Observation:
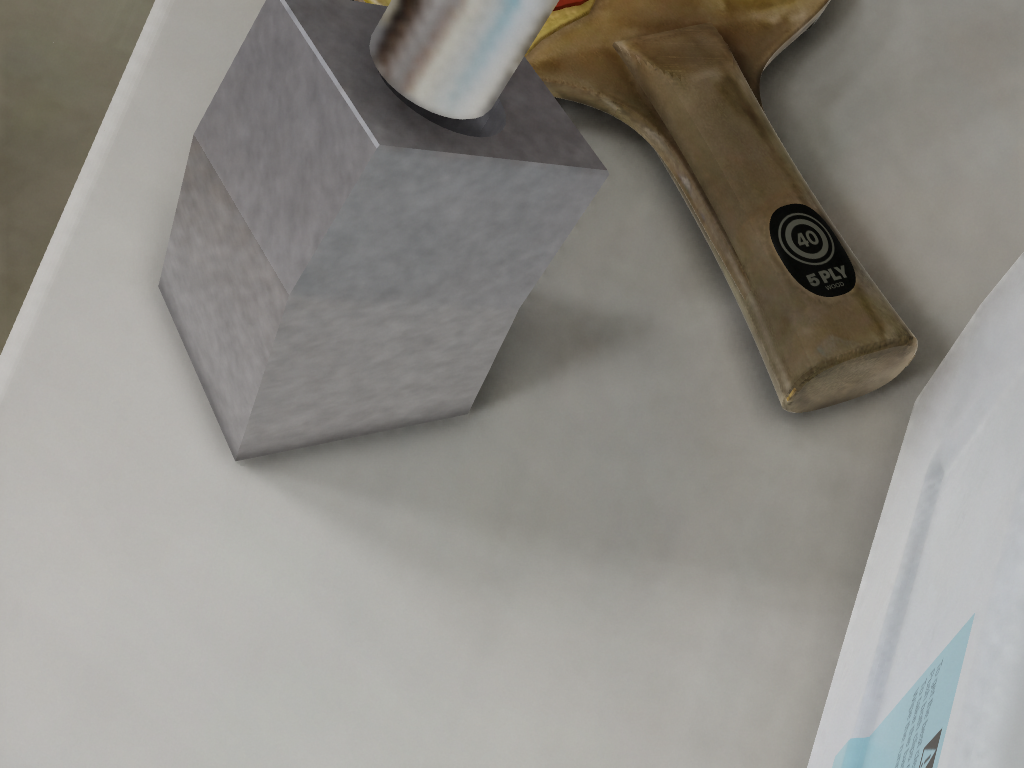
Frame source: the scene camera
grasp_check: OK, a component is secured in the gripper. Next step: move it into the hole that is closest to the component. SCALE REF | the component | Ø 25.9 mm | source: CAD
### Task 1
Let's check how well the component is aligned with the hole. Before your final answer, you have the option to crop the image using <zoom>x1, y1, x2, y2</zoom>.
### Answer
<zoom>230, 0, 600, 370</zoom>
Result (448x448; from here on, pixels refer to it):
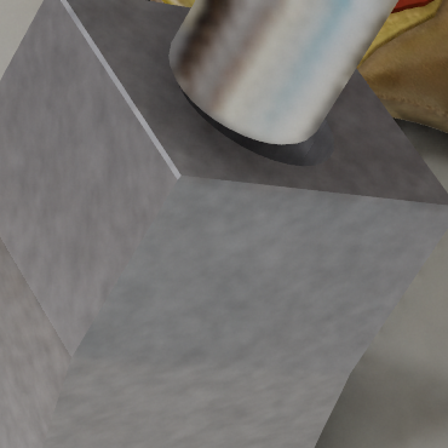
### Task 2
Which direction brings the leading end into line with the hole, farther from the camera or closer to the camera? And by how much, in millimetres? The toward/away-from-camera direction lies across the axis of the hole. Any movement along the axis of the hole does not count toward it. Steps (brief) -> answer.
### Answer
Leading end at [240, 93], hole at [255, 106]
Gap along the axis ≈ 5.7 mm
Pushed straight in, it lands at [223, 122]
Its miss has a component of 30.0 px closer to the camera
Scale that way ≈ 2.86 px/mm
Offset = 30.0 / 2.86 = 10.5 mm
So: Farther, 10.5 mm
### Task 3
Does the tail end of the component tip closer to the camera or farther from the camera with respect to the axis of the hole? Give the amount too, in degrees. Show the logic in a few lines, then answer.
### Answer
If it were straight, the component would be seen about 64° from end-on
It's seen about 62° from end-on
Its tail end leans 64 - 62 = 2° closer to the camera, so its leading end points farther from the camera
So: Closer, 2°
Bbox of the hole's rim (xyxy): [175, 49, 333, 166]
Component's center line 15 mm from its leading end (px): [285, 17]
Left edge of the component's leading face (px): [168, 49]
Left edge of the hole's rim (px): [178, 59]
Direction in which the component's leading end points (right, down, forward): [-0.48, 0.69, 0.55]
